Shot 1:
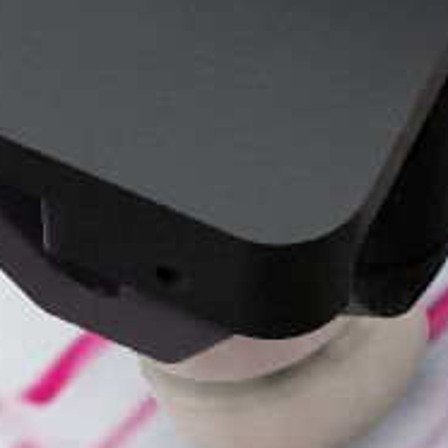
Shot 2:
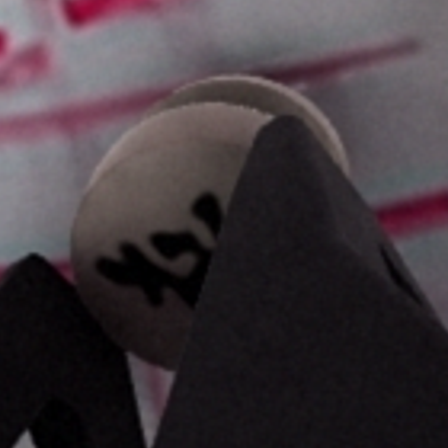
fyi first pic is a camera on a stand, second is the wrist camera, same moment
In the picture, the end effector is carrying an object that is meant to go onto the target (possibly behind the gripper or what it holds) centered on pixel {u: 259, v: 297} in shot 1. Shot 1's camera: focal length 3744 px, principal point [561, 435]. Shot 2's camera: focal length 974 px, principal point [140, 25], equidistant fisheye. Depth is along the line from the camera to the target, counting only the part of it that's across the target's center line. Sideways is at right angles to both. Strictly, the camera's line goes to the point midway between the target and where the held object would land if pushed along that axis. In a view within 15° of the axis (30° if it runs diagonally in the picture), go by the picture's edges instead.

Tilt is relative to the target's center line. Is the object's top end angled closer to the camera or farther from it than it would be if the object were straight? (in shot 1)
It's angled closer to the camera.

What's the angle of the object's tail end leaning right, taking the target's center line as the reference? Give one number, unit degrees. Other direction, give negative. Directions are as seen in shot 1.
+5.6

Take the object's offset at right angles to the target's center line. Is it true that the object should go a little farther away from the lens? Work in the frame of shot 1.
Yes

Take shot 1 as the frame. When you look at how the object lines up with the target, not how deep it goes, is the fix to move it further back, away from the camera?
Yes
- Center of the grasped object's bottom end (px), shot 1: [238, 263]
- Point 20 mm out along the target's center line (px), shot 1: [169, 148]
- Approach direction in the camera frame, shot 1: [0.35, 0.64, 0.68]
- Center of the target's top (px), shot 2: [226, 200]
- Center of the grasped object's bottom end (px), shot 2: [215, 219]
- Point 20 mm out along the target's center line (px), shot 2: [191, 236]
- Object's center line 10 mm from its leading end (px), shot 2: [204, 267]
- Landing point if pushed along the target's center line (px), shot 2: [224, 210]
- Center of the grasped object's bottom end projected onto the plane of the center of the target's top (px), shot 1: [263, 304]
